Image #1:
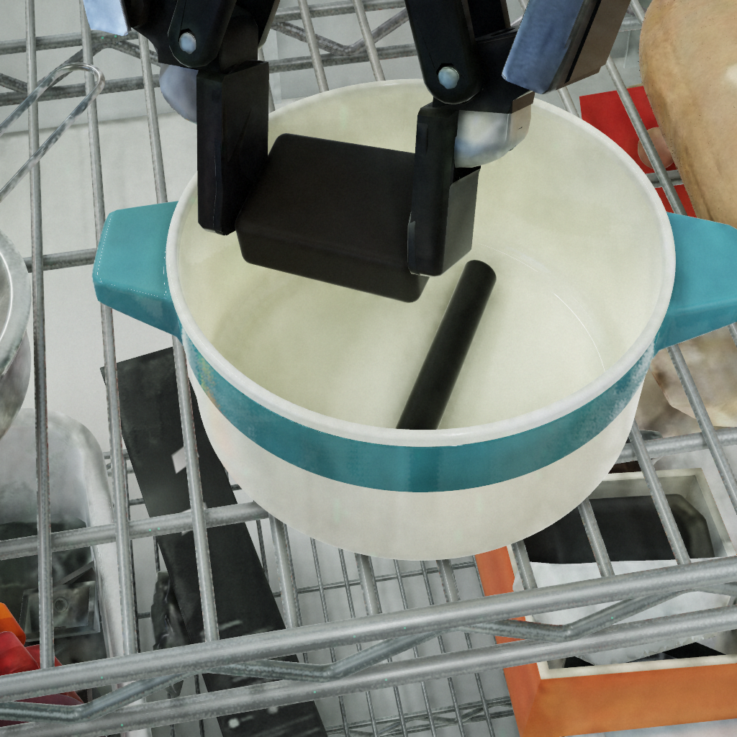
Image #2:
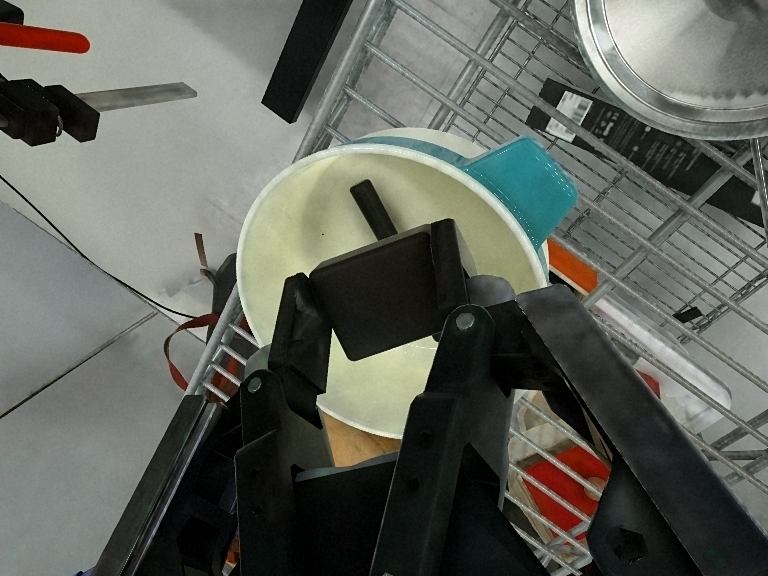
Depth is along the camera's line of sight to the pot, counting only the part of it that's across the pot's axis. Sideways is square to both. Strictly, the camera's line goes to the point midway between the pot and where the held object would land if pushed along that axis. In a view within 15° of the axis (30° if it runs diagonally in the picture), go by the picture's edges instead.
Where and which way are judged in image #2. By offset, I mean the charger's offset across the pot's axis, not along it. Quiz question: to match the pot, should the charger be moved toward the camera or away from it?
Away from it

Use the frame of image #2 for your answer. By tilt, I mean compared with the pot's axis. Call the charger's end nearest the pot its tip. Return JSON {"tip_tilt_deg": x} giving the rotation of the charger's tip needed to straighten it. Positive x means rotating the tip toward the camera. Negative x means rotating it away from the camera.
{"tip_tilt_deg": 5}

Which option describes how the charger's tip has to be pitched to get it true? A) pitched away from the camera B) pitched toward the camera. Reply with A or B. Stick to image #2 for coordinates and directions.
B
